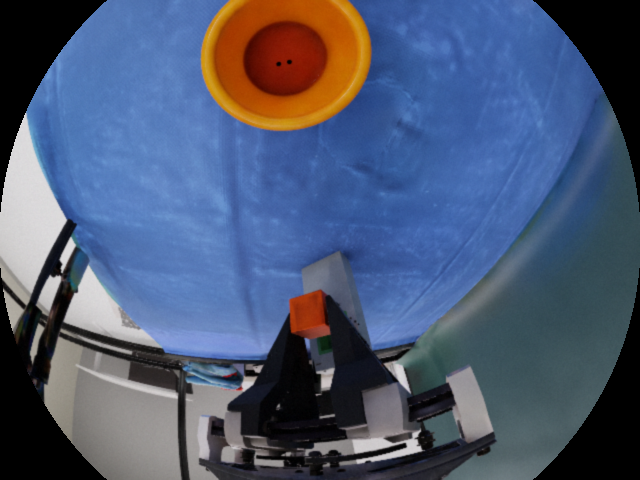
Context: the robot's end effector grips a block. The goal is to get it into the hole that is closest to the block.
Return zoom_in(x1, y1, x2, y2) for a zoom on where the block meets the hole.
zoom_in(280, 270, 380, 370)
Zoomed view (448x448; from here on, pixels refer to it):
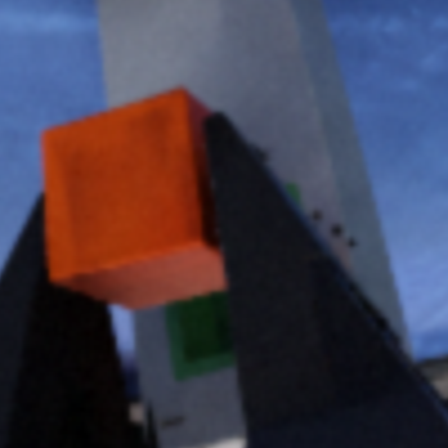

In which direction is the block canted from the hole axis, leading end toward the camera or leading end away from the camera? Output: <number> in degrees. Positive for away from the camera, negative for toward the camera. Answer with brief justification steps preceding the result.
Leading end at (188, 225)
20 mm back along its center line: (130, 192)
If it were straight, that would be at (121, 189)
The difference has a component of 9.7 px toward the camera
At about 5.17 px/mm, that's 9.7 / 5.17 = 1.9 mm
Its rear end leans asin(1.9 / 20) = 5° that way, so its leading end points away from the camera
=> 5

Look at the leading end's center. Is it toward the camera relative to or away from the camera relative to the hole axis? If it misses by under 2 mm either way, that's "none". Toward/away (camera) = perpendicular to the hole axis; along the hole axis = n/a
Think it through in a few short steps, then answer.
Leading end at (188, 225), hole at (236, 282)
Gap along the axis ≈ 27.5 mm
Pushed straight in, it lands at (262, 264)
Its miss has a component of 15.2 px toward the camera
Scale that way ≈ 4.53 px/mm
Offset = 15.2 / 4.53 = 3.4 mm
=> Toward

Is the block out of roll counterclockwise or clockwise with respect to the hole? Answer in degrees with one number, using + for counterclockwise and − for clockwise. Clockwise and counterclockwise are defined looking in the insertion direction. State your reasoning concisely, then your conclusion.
Across its leading end, its midline runs from (179, 157) to (197, 296)
Matched to the hole, that would run from (176, 158) to (200, 296)
So it's rolled about 3° clockwise
=> -3
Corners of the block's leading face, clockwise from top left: (115, 176), (247, 137), (270, 279), (128, 312)
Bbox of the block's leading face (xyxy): [115, 137, 270, 312]
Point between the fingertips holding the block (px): (152, 197)
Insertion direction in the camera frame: [0.51, 0.55, 0.66]
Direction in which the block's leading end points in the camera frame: [0.44, 0.54, 0.72]
